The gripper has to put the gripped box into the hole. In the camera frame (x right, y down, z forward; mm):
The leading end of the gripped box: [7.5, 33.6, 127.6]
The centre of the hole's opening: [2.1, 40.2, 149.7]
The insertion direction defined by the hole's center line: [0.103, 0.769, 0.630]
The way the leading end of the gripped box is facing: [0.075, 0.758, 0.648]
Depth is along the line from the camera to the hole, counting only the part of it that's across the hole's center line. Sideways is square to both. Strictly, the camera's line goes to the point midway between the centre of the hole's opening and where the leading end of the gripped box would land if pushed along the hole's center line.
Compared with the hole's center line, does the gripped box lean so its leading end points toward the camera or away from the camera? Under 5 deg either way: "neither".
neither
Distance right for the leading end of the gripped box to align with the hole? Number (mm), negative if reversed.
-6
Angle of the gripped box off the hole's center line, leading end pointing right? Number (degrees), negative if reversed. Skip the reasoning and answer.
-1
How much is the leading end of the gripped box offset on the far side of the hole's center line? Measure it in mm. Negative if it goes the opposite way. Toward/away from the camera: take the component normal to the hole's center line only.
-14
